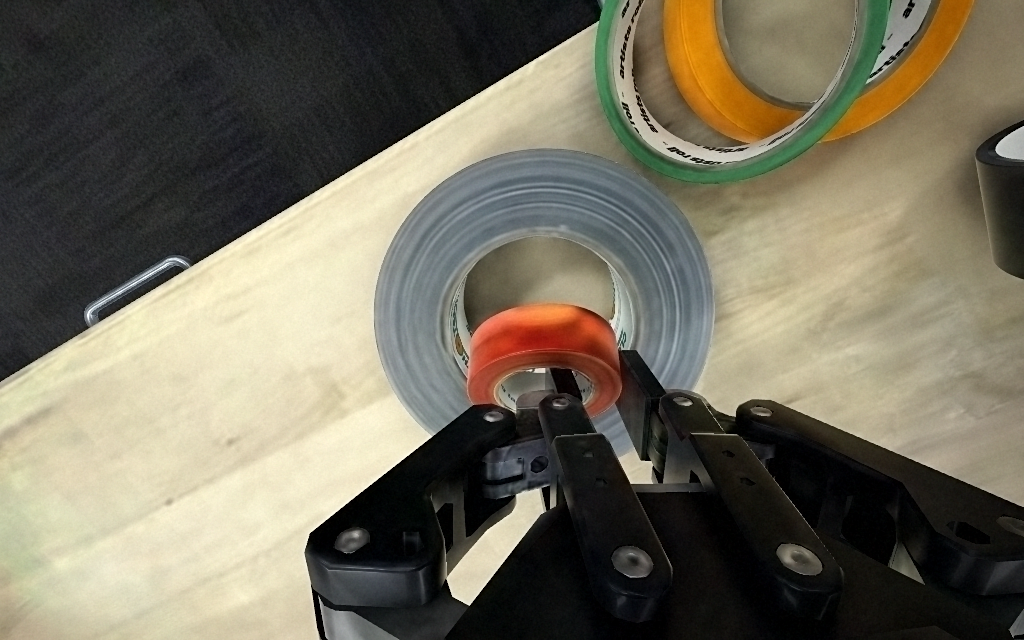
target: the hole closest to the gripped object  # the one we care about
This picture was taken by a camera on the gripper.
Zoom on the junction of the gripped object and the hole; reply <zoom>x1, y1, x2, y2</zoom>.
<zoom>360, 210, 720, 570</zoom>
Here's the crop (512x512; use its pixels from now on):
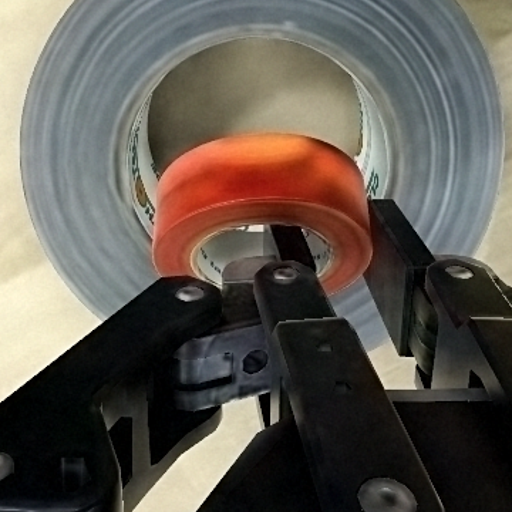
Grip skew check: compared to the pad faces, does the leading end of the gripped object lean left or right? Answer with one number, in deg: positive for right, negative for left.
0
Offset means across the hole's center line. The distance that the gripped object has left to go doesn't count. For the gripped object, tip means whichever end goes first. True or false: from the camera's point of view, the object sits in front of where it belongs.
False
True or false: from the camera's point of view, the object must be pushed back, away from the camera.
False
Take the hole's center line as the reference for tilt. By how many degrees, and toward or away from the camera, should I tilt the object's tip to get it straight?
33 degrees, away from the camera.
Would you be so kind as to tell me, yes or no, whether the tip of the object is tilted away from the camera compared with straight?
No
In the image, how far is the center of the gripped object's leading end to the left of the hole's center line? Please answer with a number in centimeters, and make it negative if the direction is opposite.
-0.03
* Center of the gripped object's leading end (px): (260, 197)
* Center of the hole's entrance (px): (256, 170)
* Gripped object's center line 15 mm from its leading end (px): (263, 247)
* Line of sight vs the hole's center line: 20°
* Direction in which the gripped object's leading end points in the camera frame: [-0.01, -0.78, 0.62]
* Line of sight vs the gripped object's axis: 55°
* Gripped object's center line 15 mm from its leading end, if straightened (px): (261, 221)
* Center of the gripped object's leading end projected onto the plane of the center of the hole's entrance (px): (258, 173)
